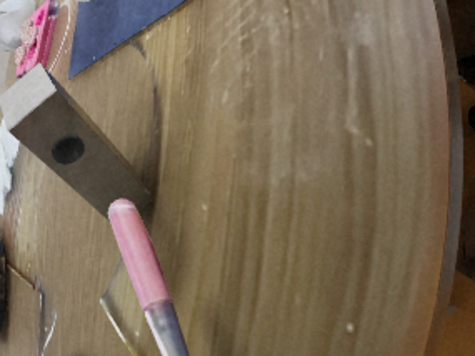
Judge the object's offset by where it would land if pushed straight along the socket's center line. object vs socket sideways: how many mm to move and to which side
7.8 mm, left
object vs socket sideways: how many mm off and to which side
7.8 mm, right
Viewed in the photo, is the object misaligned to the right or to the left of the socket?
Right
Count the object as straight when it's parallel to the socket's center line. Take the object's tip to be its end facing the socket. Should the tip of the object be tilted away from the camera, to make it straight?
Yes
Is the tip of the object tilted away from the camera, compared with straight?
No
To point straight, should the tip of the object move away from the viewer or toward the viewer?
away
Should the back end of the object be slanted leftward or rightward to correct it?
It should be slanted rightward.
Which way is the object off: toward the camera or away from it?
Away from the camera, 8.9 mm.
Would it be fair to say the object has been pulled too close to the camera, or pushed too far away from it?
pushed
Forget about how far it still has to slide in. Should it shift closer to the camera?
Yes
